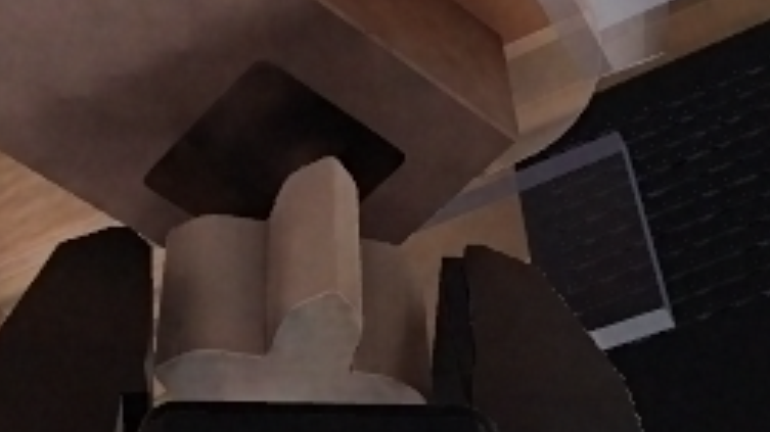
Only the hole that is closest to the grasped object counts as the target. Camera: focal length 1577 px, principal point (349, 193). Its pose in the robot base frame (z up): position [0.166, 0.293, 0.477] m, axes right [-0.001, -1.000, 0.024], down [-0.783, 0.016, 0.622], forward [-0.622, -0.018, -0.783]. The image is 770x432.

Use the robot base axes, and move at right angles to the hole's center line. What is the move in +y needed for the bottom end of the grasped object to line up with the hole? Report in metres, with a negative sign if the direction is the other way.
+0.003
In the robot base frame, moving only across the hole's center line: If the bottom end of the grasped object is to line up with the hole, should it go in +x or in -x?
+x
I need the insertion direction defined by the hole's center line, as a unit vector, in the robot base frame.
[0.00, 0.00, -1.00]
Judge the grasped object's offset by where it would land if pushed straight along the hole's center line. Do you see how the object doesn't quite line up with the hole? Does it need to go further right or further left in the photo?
It needs to go further left.
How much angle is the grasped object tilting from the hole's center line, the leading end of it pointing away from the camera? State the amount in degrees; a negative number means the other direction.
-1
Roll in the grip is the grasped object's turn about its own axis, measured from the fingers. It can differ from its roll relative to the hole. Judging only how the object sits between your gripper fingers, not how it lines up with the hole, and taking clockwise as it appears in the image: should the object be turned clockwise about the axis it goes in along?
Yes
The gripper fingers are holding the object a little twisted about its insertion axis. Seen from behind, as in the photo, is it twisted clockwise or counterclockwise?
Counterclockwise
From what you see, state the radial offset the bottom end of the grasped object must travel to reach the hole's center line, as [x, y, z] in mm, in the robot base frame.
[5.8, 2.9, 0.0]
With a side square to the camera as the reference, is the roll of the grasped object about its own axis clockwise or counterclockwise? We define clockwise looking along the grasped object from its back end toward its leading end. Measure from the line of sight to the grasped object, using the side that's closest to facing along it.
counterclockwise
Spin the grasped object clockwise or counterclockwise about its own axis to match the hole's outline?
counterclockwise
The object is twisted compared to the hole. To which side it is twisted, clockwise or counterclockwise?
Clockwise
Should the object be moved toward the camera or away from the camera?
toward the camera
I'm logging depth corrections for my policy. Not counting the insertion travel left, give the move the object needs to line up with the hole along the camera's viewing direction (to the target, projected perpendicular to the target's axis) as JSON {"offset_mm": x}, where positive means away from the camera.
{"offset_mm": -6}
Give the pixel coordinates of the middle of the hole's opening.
(273, 169)
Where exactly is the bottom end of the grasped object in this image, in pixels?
(296, 255)
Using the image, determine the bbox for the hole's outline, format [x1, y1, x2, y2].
[137, 54, 410, 272]
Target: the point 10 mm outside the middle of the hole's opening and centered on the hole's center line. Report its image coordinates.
(272, 217)
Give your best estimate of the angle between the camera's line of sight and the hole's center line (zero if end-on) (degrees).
38°
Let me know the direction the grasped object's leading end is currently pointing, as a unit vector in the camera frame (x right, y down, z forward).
[-0.02, -0.63, 0.78]
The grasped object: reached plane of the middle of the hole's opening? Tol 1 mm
no
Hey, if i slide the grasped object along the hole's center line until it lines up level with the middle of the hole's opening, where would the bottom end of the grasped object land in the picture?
(296, 203)
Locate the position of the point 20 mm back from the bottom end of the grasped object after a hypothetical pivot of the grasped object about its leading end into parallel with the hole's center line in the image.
(296, 365)
